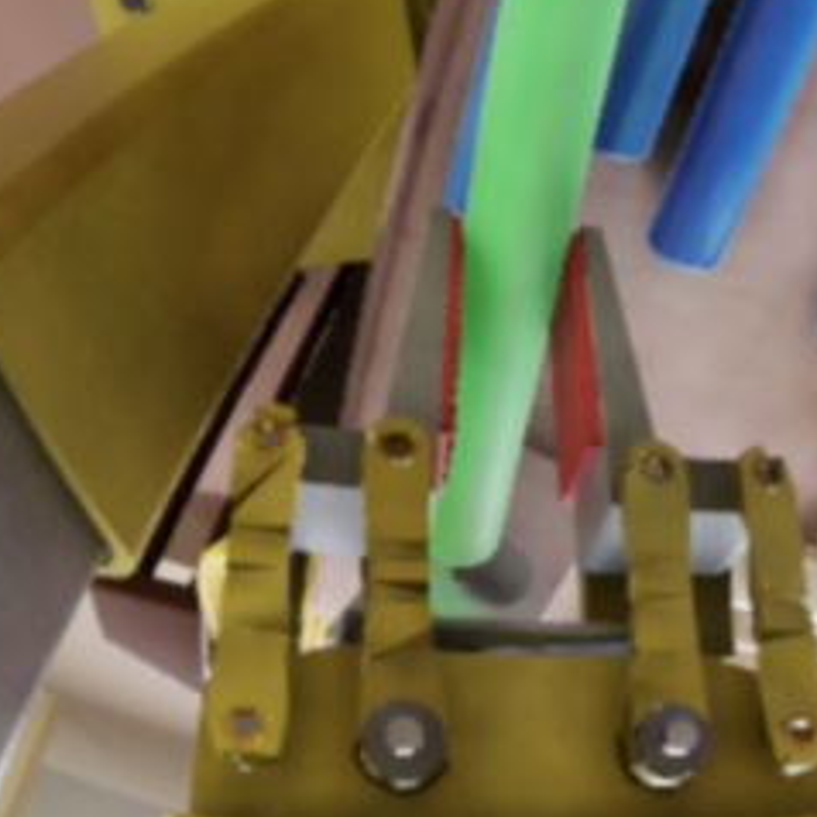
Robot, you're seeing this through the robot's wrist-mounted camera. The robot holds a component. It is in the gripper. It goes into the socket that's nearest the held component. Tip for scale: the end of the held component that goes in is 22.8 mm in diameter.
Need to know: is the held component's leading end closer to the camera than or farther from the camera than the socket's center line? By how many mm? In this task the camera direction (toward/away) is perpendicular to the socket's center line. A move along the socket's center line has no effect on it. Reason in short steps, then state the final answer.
Leading end at (459, 537), socket at (492, 569)
Gap along the axis ≈ 16.1 mm
Pushed straight in, it lands at (449, 566)
Its miss has a component of 12.6 px closer to the camera
Scale that way ≈ 2.56 px/mm
Offset = 12.6 / 2.56 = 4.9 mm
=> closer, 4.9 mm
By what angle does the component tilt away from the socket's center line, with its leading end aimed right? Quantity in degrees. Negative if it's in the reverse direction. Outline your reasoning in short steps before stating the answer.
Leading end at (459, 537)
50 mm back along its center line: (481, 412)
If it were straight, that would be at (500, 421)
The difference has a component of 20.3 px left
At about 3.99 px/mm, that's 20.3 / 3.99 = 5.1 mm
Its tail end leans asin(5.1 / 50) = 6° that way, so its leading end points right
=> 6
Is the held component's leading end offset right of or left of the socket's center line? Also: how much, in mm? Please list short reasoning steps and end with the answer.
Leading end at (459, 537), socket at (492, 569)
Gap along the axis ≈ 16.1 mm
Pushed straight in, it lands at (449, 566)
Its miss has a component of 41.3 px left
Scale that way ≈ 3.21 px/mm
Offset = 41.3 / 3.21 = 12.9 mm
=> left, 12.9 mm
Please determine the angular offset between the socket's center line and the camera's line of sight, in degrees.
36°
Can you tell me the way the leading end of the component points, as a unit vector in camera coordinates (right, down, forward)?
[-0.19, 0.80, 0.57]
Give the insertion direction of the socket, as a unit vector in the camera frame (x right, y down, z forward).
[-0.29, 0.76, 0.59]
